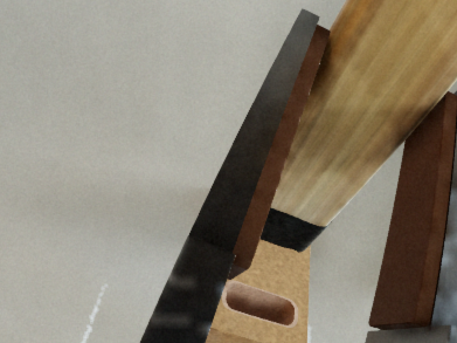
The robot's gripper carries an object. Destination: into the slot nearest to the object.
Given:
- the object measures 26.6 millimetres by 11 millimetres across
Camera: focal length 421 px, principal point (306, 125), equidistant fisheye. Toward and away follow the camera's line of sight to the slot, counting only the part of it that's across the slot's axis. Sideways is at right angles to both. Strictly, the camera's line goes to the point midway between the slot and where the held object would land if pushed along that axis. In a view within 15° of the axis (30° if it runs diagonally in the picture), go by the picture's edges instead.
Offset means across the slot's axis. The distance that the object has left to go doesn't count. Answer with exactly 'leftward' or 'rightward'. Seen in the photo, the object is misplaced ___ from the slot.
leftward
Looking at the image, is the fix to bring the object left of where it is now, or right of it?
The fix is to bring it right.
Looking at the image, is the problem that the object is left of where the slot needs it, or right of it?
It's left of it.
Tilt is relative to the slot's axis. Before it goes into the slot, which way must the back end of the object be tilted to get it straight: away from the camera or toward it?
The back end must be tilted 11° away from the camera.
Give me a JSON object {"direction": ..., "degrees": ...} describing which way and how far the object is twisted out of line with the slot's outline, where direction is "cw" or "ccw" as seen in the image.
{"direction": "cw", "degrees": 3}
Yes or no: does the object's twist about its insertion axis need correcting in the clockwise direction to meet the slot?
No
